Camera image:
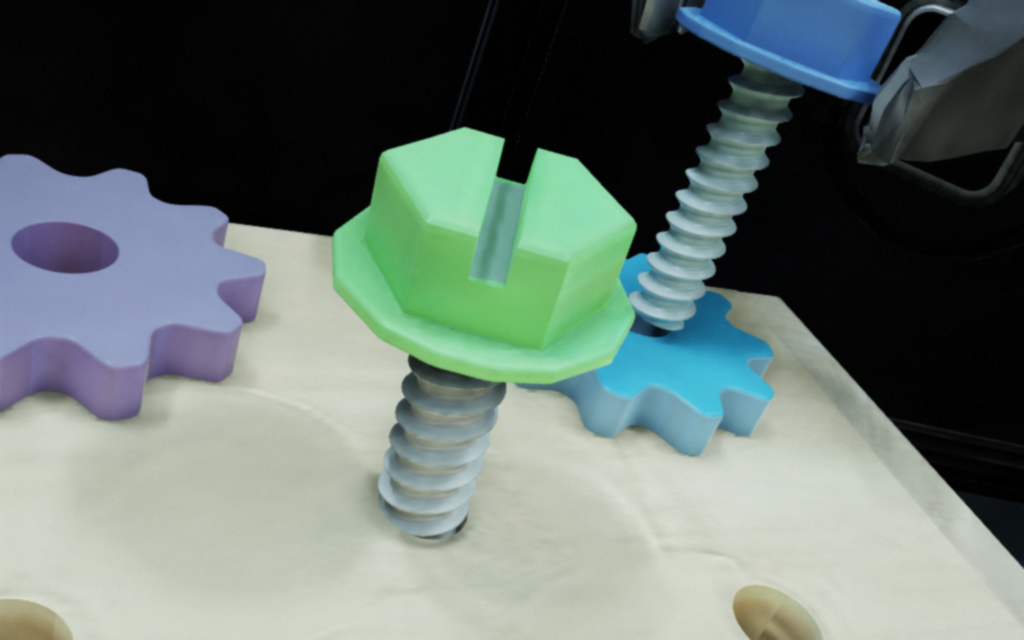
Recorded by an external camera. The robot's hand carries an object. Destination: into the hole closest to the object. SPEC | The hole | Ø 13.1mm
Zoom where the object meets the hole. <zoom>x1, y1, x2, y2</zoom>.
<zoom>520, 70, 830, 380</zoom>
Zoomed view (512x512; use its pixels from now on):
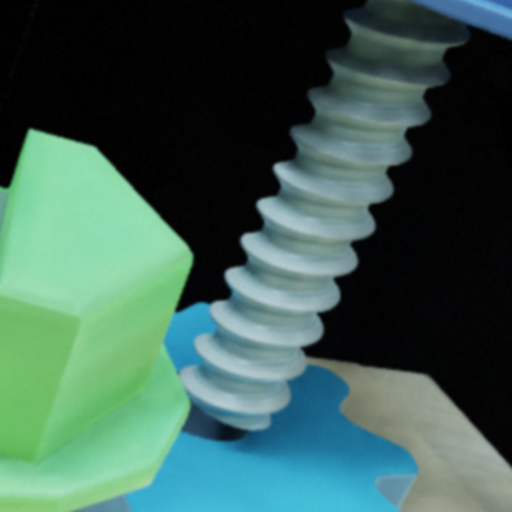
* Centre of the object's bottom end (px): (220, 405)
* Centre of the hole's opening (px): (192, 403)
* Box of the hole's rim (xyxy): [134, 368, 249, 440]
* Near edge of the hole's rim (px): (179, 429)
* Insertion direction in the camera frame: [-0.31, 0.81, 0.49]
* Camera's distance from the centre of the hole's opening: 17.0 cm
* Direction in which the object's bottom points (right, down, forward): [-0.33, 0.84, 0.43]
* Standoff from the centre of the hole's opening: 1.6 mm
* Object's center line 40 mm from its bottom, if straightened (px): (385, 55)
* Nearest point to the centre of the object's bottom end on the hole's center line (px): (197, 391)
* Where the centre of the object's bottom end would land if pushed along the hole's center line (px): (214, 417)
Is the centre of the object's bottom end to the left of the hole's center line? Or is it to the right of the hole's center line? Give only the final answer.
Right
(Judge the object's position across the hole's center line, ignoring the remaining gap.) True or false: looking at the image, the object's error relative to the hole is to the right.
True
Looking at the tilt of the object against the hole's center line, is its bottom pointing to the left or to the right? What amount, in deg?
0°
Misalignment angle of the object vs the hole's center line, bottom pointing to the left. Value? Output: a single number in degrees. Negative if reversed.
0
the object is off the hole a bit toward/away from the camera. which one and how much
toward, 0.9 mm
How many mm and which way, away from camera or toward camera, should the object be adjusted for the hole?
0.9 mm away from the camera.
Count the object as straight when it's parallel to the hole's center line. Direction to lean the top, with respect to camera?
Toward the camera.
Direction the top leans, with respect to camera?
Away from the camera.
